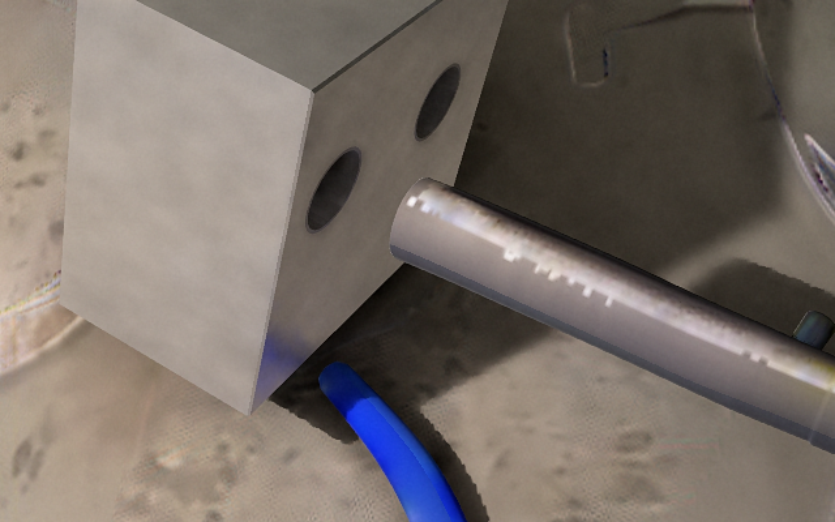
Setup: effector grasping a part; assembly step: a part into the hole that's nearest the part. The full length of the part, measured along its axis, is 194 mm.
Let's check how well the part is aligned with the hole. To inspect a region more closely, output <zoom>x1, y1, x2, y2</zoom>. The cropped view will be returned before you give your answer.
<zoom>180, 22, 680, 522</zoom>
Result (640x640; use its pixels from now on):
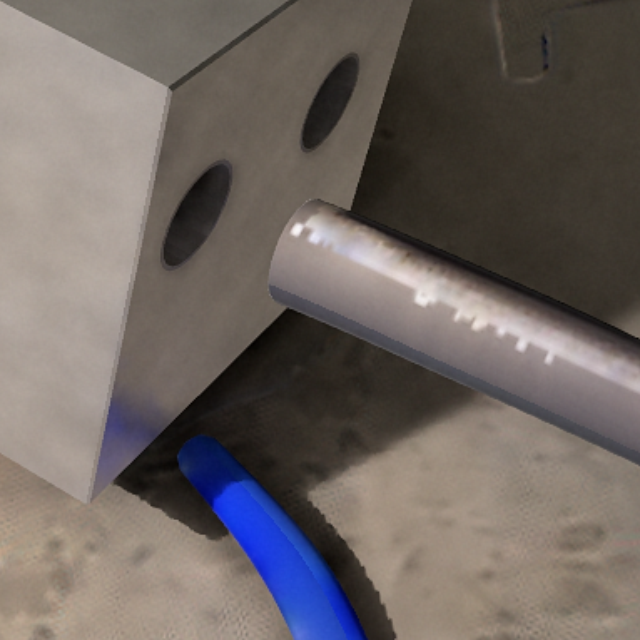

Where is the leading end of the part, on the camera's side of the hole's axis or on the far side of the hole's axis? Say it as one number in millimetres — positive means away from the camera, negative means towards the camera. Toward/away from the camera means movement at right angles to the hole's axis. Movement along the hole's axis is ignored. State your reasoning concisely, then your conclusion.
Leading end at (293, 249), hole at (197, 216)
Gap along the axis ≈ 17.3 mm
Pushed straight in, it lands at (202, 201)
Its miss has a component of 2.4 px towards the camera
Scale that way ≈ 2.07 px/mm
Offset = 2.4 / 2.07 = 1.2 mm
Answer: -1.2

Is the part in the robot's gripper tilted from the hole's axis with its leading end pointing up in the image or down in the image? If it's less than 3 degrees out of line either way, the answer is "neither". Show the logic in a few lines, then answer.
Leading end at (293, 249)
50 mm back along its center line: (586, 374)
If it were straight, that would be at (576, 399)
The difference has a component of 26.0 px up in the image
At about 6.68 px/mm, that's 26.0 / 6.68 = 3.9 mm
Its back end leans asin(3.9 / 50) = 4° that way, so its leading end points down in the image
Answer: down

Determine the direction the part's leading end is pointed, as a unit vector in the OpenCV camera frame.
[-0.87, -0.38, 0.30]

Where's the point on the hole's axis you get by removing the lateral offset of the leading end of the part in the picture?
(288, 264)

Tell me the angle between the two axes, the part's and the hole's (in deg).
5
